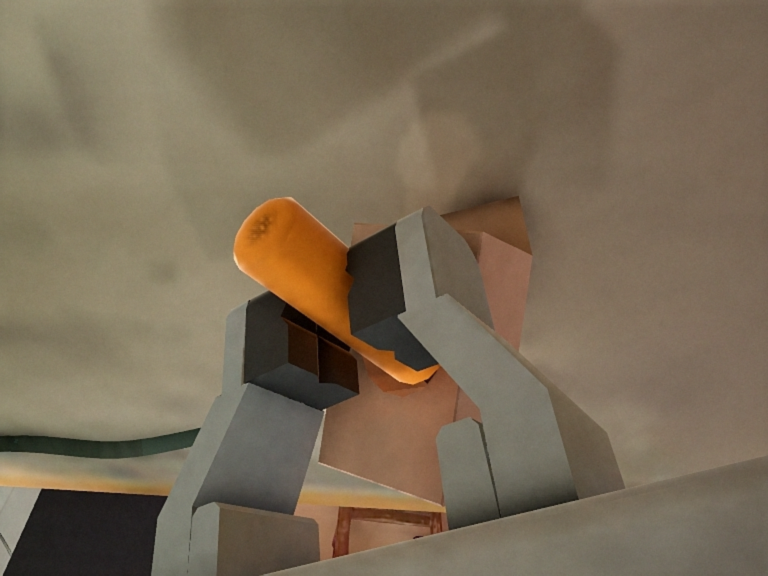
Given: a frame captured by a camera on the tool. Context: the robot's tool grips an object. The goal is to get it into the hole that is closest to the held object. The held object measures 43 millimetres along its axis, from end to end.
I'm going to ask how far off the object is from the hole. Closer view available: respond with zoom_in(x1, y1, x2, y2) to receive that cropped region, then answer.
zoom_in(250, 200, 550, 500)
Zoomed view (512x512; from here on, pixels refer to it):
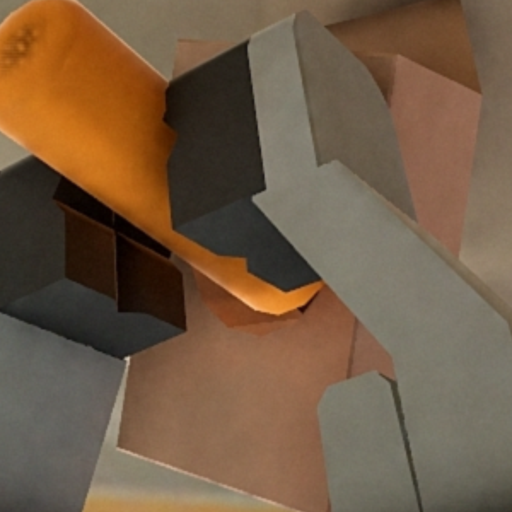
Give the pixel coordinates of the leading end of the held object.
(293, 265)
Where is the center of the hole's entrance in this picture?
(255, 258)
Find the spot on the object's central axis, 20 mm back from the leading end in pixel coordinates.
(184, 180)
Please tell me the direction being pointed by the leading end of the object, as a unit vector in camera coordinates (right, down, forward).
[0.58, 0.50, 0.64]
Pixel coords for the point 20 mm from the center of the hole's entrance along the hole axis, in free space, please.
(159, 259)
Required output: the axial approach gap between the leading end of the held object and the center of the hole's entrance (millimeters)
3
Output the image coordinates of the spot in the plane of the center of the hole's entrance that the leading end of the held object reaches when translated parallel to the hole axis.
(303, 265)
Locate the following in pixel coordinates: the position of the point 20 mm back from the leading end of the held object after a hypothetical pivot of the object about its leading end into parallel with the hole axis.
(198, 268)
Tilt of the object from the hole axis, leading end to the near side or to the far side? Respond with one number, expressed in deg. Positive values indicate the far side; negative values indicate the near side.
-9.3
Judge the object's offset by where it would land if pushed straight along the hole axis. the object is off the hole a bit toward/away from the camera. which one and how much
toward, 6 mm
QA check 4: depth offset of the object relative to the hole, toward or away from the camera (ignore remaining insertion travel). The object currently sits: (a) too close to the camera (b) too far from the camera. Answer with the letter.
a
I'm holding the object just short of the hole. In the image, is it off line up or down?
down
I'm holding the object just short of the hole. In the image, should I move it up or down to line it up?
up
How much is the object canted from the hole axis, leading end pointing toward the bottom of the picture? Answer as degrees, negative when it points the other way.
25.9
